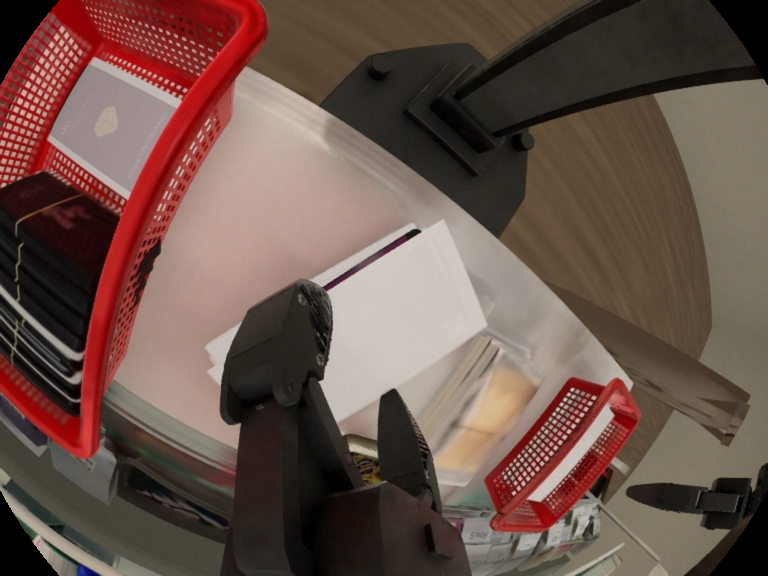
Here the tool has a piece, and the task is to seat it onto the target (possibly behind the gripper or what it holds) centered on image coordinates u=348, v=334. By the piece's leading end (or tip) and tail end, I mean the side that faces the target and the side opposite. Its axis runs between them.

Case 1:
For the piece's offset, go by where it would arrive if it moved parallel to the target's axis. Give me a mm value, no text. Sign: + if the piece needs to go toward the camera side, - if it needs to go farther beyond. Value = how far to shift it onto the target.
5
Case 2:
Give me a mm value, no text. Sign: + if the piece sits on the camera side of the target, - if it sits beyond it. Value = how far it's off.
-5
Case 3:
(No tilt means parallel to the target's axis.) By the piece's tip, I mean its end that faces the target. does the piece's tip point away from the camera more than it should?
no
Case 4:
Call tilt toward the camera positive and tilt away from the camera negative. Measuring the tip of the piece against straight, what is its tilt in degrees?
+7°
